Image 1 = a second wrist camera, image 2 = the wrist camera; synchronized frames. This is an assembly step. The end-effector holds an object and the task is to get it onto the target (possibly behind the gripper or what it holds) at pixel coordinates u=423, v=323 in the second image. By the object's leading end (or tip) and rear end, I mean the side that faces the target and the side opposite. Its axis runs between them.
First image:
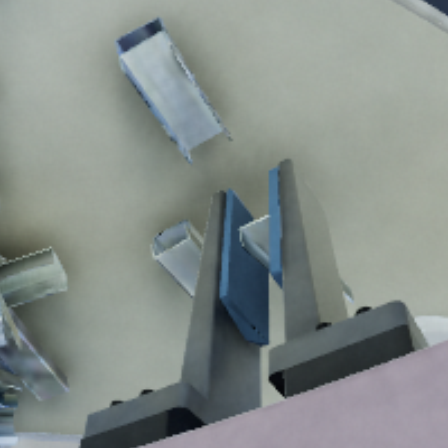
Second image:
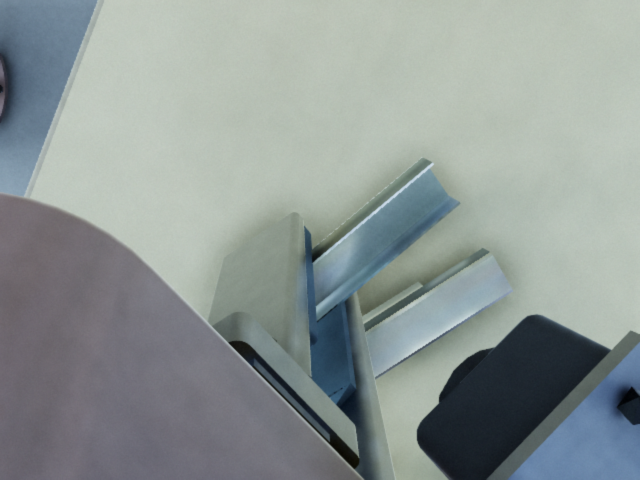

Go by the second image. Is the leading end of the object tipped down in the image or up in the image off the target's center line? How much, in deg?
up, 8.1°

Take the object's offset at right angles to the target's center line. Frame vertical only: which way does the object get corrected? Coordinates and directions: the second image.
Toward the bottom

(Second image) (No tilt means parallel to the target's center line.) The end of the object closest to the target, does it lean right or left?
It leans left.

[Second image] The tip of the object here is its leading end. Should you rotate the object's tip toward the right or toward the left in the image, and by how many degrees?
Toward the right, 8.8°

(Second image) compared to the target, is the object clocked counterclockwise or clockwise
counterclockwise

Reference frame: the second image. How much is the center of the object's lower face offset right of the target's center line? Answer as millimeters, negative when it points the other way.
-21.1

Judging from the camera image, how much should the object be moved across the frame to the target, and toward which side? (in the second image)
21.1 mm toward the right
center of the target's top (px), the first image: [208, 289]
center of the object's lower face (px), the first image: [299, 260]
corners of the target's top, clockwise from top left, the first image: [152, 259], [190, 238], [256, 315], [223, 332]
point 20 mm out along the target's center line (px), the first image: [226, 339]
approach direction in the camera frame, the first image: [-0.36, -0.70, 0.62]
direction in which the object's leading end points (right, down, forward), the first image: [-0.19, -0.81, 0.56]
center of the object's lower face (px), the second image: [351, 246]
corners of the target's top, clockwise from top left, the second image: [330, 354], [491, 251], [515, 292], [356, 393]
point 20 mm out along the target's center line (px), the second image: [447, 349]
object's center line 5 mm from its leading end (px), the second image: [358, 253]
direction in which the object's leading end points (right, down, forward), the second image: [-0.28, -0.31, 0.91]
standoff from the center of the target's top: 11.5 mm
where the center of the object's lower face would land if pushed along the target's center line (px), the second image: [343, 237]
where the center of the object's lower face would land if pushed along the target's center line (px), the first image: [286, 233]

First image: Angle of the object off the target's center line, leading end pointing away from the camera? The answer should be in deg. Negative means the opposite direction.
-5.3

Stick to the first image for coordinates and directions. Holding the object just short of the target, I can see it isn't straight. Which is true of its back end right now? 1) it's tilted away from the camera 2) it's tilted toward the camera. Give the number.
1
